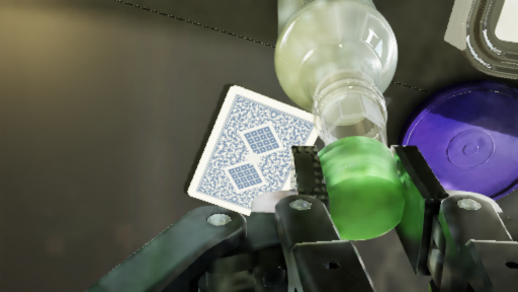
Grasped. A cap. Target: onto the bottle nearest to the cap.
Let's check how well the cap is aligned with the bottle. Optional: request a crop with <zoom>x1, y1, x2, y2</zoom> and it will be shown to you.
<zoom>270, 80, 440, 250</zoom>
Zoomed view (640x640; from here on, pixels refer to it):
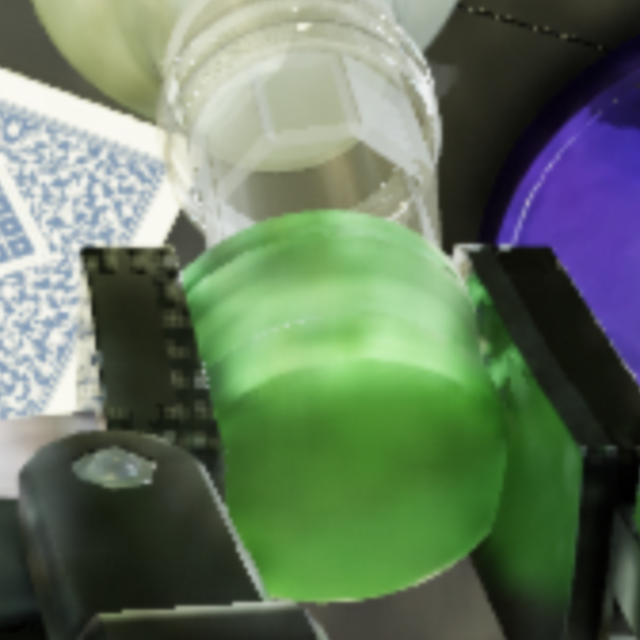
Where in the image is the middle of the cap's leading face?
(311, 334)
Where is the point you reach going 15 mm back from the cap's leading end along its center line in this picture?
(339, 466)
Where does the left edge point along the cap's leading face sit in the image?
(156, 368)
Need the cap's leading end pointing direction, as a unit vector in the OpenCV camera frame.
[0.00, -0.61, 0.79]
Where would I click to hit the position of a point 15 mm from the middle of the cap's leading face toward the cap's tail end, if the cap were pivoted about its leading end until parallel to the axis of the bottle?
(335, 445)
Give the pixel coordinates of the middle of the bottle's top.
(322, 229)
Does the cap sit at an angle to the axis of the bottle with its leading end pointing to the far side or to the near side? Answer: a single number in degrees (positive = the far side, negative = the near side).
-8
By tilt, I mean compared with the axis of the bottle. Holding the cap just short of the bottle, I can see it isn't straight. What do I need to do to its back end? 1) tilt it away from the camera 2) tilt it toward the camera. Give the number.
2
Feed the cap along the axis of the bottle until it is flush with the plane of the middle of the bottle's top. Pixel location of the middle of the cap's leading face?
(297, 273)
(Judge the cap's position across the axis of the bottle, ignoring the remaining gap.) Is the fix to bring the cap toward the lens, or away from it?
Toward the lens, 3.7 mm.
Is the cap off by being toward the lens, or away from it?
Away from the lens, 3.7 mm.
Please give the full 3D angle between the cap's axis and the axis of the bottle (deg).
8°
